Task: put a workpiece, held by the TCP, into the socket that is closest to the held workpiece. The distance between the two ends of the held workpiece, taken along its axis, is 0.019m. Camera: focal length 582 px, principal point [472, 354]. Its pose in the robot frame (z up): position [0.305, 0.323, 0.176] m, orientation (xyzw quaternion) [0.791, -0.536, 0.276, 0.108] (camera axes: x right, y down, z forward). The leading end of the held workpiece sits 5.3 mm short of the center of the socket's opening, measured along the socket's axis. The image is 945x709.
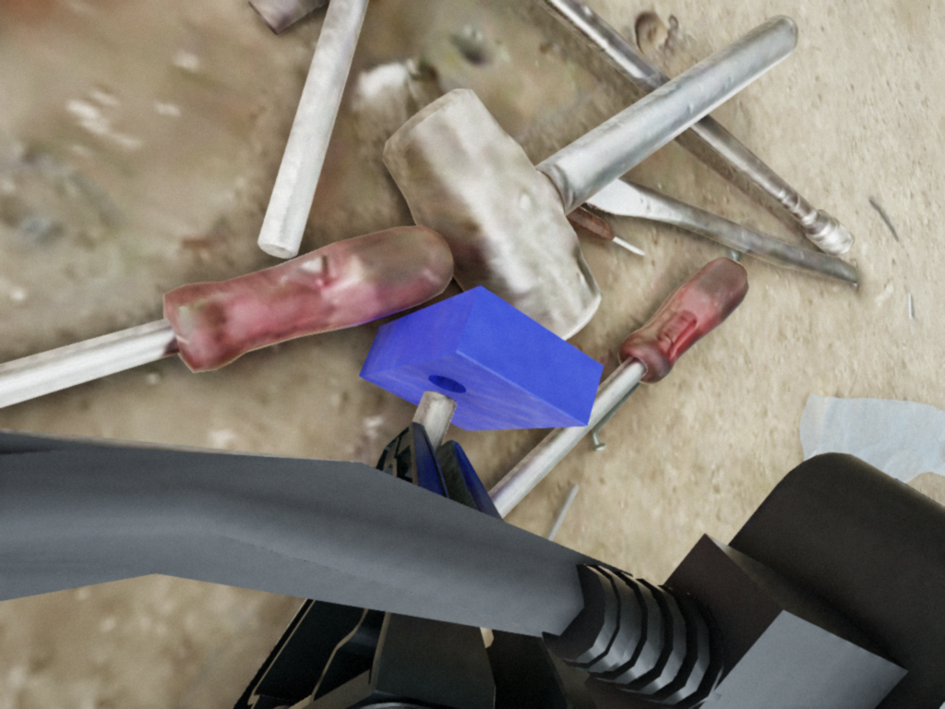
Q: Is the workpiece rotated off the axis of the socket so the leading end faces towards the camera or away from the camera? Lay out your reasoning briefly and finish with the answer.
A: If it were straight, the workpiece would be seen about 75° from end-on
It's seen about 78° from end-on
Its back end leans 78 - 75 = 3° away from the camera, so its leading end points towards the camera
So: Towards

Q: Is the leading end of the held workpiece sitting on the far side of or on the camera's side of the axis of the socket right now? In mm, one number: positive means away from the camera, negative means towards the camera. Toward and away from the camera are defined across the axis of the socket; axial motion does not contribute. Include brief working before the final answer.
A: Leading end at [441, 396], socket at [447, 384]
Gap along the axis ≈ 5.3 mm
Pushed straight in, it lands at [447, 379]
Its miss has a component of 5.0 px towards the camera
Scale that way ≈ 1.02 px/mm
Offset = 5.0 / 1.02 = 4.9 mm
So: -4.9

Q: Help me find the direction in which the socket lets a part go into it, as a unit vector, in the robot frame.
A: [1.00, -0.06, 0.00]

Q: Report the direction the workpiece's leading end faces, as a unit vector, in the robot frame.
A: [1.00, -0.05, 0.06]

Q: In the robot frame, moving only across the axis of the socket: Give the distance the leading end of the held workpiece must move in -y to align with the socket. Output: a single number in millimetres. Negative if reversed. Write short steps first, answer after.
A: Move right ≈ 0.4 mm, along [-0.05, -0.89, 0.45]
Move away from the camera ≈ 4.9 mm, along [-0.03, -0.45, -0.89]
y: 0.4 × -0.89 + 4.9 × -0.45 = -2.6 mm
So: 2.6

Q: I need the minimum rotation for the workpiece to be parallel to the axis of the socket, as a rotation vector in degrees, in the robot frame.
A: [0, 3, -1]

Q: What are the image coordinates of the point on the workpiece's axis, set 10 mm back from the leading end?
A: [428, 429]

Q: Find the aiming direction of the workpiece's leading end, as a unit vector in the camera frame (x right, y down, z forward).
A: [0.34, -0.89, 0.29]

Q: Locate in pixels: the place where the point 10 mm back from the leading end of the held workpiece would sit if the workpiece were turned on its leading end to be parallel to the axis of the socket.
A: [429, 429]

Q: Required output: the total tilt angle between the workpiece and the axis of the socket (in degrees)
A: 3
